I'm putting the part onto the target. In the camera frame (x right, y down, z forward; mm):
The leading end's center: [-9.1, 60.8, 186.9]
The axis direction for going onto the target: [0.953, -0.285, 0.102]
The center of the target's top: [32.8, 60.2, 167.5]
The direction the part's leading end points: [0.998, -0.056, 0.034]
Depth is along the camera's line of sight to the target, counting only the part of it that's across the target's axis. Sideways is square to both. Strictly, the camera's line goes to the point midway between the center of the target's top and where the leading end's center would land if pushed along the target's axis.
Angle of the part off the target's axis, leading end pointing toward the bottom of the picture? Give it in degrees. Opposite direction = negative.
14

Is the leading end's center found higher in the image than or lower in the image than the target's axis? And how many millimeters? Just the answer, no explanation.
Higher, 18.4 mm

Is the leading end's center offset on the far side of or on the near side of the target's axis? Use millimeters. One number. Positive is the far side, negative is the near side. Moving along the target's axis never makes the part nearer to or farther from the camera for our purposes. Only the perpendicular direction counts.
18.4
